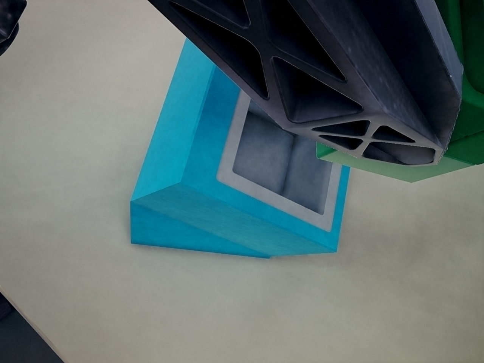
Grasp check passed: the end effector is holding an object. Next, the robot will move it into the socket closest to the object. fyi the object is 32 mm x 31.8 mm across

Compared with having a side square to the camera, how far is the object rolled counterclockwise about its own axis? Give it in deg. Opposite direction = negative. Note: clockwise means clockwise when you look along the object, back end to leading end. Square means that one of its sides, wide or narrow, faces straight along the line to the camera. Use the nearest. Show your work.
Across its leading end, its midline runs from x=366, y=60 to x=367, y=171
Square to the camera, that would run from x=339, y=59 to x=393, y=168
So it's rolled about 35° clockwise
Answer: -35
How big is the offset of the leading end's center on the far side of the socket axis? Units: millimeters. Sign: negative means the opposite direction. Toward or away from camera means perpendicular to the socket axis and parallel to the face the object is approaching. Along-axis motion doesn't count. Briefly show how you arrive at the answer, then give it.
Leading end at x=366, y=114, socket at x=291, y=142
Gap along the axis ≈ 33.4 mm
Pushed straight in, it lands at x=286, y=144
Its miss has a component of 6.1 px toward the camera
Scale that way ≈ 2.28 px/mm
Offset = 6.1 / 2.28 = 2.7 mm
Answer: -2.7
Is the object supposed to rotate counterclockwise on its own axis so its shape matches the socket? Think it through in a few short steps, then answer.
Across its leading end, its midline runs from x=366, y=60 to x=367, y=171
Matched to the socket, that would run from x=374, y=64 to x=358, y=168
So it's rolled about 10° counterclockwise
Answer: no
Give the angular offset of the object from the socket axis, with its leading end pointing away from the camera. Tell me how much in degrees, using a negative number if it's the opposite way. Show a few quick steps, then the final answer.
If it were straight, the object would be seen about 53° from end-on
It's seen about 48° from end-on
Its back end leans 53 - 48 = 5° toward the camera, so its leading end points away from the camera
Answer: 5
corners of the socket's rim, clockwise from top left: x=259, y=66, x=340, y=118, x=323, y=216, x=231, y=172
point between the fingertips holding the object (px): x=436, y=94
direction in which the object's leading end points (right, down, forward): [-0.45, 0.22, 0.86]
